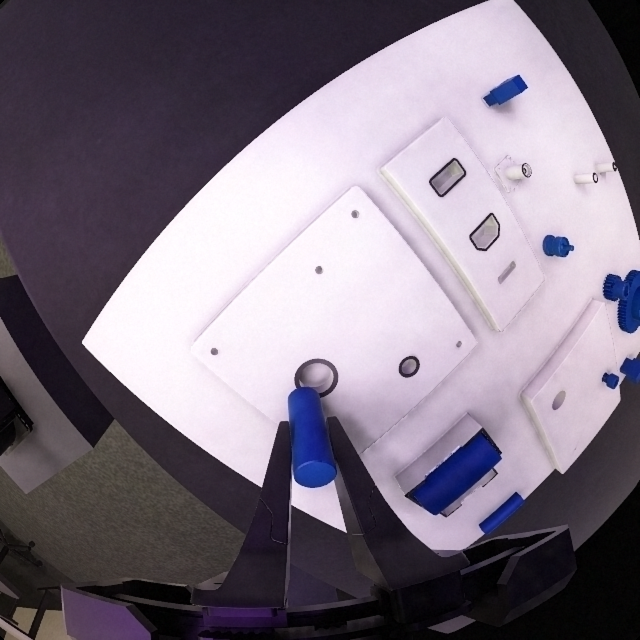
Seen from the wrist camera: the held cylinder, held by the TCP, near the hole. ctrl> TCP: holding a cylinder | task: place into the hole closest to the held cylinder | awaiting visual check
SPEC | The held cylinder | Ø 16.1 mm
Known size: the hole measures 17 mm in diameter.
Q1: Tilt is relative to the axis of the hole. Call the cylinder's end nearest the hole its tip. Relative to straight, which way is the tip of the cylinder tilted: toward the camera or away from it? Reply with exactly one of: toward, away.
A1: toward
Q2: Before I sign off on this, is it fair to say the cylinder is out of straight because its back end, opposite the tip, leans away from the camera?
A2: Yes
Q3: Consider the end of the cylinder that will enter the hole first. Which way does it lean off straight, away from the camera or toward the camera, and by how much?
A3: Toward the camera, 6°
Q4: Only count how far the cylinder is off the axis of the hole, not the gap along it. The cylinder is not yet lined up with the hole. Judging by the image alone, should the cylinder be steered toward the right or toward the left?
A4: Toward the right
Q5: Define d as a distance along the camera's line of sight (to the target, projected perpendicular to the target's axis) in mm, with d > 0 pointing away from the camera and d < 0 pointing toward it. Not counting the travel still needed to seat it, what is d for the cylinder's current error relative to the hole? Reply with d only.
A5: 7.8
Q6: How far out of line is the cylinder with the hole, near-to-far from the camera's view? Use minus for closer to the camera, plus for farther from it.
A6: +7.8 mm
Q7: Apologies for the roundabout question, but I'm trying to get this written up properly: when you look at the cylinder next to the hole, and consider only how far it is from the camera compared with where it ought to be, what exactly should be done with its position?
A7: Move it closer to the camera
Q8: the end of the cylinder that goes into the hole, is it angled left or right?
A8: right
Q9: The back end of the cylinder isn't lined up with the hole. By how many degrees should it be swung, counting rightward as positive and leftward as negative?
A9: +3°
